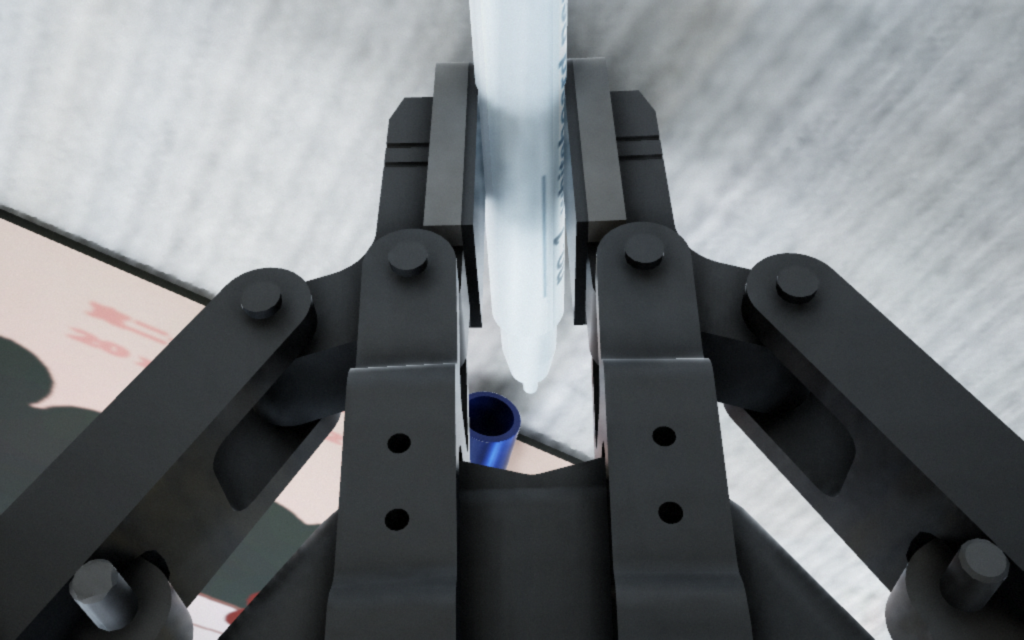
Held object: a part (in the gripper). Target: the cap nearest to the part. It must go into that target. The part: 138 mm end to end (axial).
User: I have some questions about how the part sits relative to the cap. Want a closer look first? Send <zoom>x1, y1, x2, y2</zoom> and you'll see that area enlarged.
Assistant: <zoom>400, 280, 680, 560</zoom>
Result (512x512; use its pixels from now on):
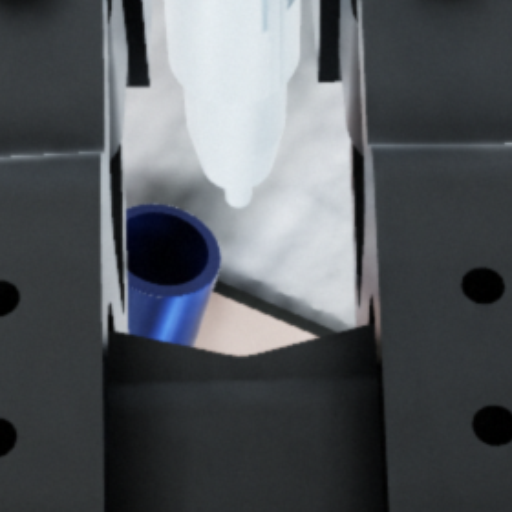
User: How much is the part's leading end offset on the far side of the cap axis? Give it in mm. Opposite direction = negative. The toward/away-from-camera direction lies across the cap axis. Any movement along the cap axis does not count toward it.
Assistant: -2.2
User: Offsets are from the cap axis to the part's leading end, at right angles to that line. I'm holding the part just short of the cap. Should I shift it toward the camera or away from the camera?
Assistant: I should shift it away from the camera.
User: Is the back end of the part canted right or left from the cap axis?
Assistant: left
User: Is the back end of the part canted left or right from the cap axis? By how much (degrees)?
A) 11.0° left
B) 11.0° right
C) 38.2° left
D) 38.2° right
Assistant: A
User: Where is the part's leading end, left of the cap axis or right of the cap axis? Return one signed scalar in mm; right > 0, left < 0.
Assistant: 7.0
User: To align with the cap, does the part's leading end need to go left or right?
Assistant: left
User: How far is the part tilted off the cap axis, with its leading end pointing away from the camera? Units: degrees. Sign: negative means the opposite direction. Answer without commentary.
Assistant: 10.9
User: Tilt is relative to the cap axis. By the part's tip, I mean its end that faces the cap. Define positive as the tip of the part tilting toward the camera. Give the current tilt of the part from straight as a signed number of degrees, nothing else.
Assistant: -10.9
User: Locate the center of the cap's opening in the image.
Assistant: (161, 248)
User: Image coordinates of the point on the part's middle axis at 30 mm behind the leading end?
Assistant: (233, 31)
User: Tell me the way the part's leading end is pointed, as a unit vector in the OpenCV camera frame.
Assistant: [0.03, 0.62, 0.79]
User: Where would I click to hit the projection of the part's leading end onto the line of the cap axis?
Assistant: (184, 167)
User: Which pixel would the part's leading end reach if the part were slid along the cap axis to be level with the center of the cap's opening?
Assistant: (213, 277)
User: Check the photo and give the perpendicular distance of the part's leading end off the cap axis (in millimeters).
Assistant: 7.3 mm
